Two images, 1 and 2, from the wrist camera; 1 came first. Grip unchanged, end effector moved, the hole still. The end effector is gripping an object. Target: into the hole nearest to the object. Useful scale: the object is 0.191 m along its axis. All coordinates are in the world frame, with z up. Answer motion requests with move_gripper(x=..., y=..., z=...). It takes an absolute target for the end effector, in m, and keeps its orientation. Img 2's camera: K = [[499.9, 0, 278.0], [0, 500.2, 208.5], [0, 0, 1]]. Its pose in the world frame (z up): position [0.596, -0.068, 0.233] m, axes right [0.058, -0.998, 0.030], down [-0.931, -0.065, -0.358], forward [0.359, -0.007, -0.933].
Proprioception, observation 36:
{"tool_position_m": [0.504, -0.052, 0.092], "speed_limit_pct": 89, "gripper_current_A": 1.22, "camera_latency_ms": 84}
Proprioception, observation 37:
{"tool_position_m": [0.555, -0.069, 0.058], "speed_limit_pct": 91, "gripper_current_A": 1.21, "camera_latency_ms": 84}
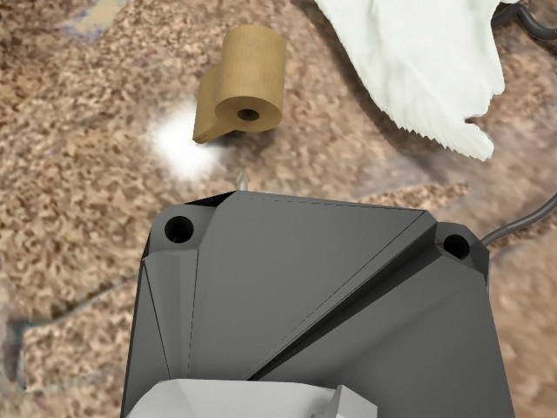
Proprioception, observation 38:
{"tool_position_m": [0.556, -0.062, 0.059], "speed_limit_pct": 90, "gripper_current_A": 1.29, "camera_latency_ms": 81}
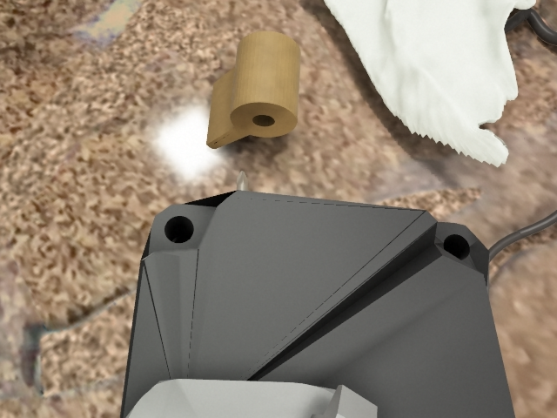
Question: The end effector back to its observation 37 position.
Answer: move_gripper(x=0.555, y=-0.069, z=0.058)
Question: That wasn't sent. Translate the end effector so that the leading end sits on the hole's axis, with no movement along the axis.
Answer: move_gripper(x=0.556, y=-0.070, z=0.064)
